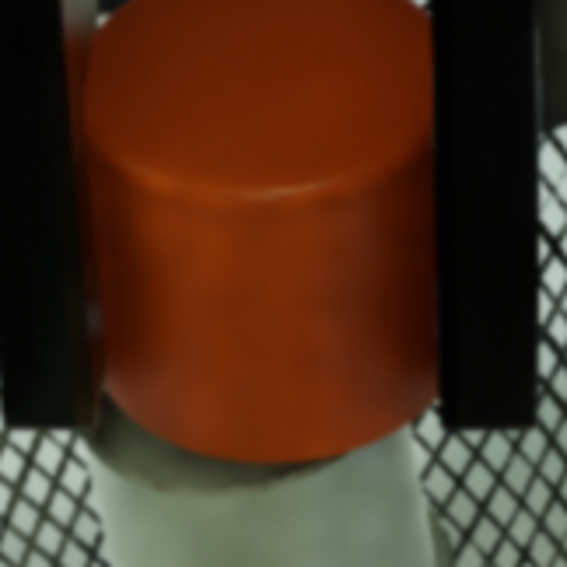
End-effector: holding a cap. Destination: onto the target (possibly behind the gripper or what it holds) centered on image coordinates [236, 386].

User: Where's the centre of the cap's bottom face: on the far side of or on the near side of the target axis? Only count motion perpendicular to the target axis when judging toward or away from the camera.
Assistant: far side
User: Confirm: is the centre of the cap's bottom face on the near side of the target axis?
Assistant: no
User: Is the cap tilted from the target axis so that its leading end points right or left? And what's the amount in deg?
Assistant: left, 6°
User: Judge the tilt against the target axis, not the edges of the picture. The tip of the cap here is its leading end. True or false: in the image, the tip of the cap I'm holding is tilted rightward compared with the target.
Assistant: False
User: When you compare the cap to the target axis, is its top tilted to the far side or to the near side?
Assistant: near side
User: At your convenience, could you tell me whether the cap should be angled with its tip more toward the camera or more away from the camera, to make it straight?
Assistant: Toward
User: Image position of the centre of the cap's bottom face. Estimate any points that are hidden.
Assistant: (278, 334)
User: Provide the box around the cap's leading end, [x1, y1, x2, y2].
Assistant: [92, 211, 466, 465]
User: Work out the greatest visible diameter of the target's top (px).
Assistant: 322 px
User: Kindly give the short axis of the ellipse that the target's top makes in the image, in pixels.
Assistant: 203 px
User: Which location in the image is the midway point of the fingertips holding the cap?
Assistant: (276, 358)
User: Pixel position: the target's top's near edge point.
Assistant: (257, 492)
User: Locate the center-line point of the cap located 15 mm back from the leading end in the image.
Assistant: (268, 181)
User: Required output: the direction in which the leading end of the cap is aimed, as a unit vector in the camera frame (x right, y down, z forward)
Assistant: [0.12, 0.74, 0.66]
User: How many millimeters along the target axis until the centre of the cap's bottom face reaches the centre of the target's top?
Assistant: 2 mm
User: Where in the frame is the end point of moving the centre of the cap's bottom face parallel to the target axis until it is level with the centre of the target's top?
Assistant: (283, 358)
